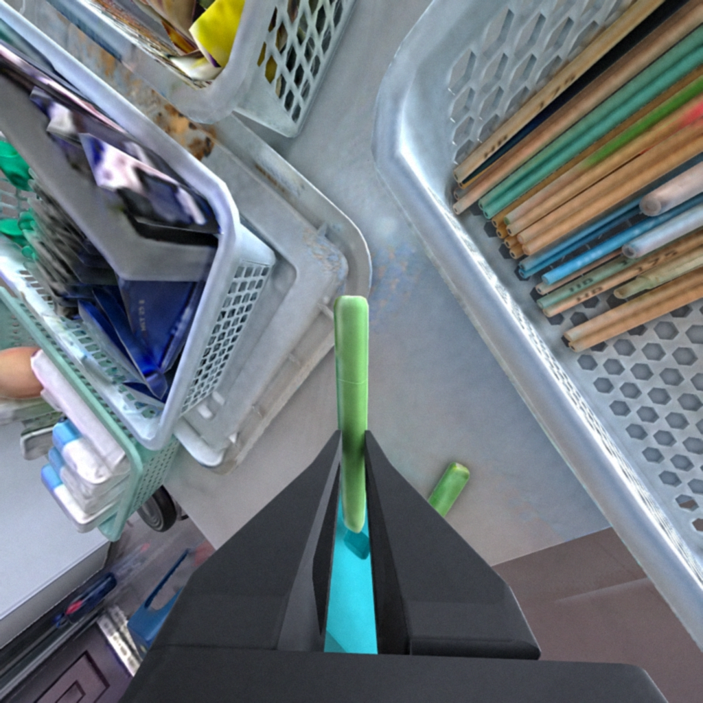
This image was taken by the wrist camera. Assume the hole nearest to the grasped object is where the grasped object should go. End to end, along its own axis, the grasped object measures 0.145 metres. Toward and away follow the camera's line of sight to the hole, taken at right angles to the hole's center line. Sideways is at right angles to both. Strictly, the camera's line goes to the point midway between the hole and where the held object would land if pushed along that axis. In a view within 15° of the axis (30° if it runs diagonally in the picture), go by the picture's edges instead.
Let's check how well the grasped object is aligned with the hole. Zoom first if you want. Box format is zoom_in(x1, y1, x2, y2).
zoom_in(280, 450, 420, 590)
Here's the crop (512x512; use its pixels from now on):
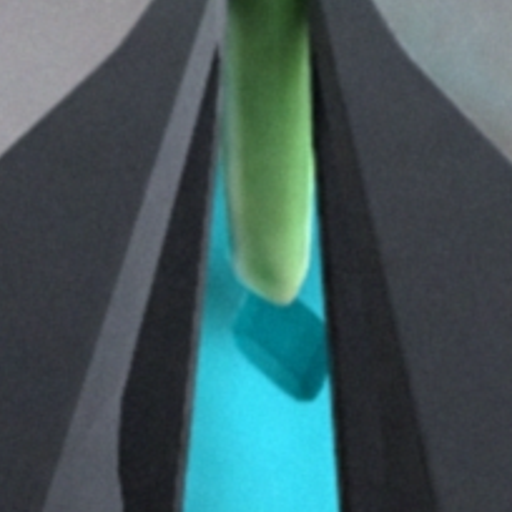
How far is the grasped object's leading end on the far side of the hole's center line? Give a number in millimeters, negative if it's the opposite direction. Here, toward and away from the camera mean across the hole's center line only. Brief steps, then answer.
Leading end at (268, 273), hole at (283, 336)
Gap along the axis ≈ 17.9 mm
Pushed straight in, it lands at (240, 334)
Its miss has a component of 27.2 px toward the camera
Scale that way ≈ 5.69 px/mm
Offset = 27.2 / 5.69 = 4.8 mm
Final answer: -4.8
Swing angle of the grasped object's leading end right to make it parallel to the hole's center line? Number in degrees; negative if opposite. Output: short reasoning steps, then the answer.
Leading end at (268, 273)
50 mm back along its center line: (265, 63)
If it were straight, that would be at (358, 72)
The difference has a component of 86.3 px left
At about 6.68 px/mm, that's 86.3 / 6.68 = 12.9 mm
Its tail end leans asin(12.9 / 50) = 15° that way, so its leading end points right
Final answer: -15
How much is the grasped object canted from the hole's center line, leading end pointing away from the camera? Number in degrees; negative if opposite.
8
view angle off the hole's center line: 33°
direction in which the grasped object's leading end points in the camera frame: [0.01, 0.94, 0.34]
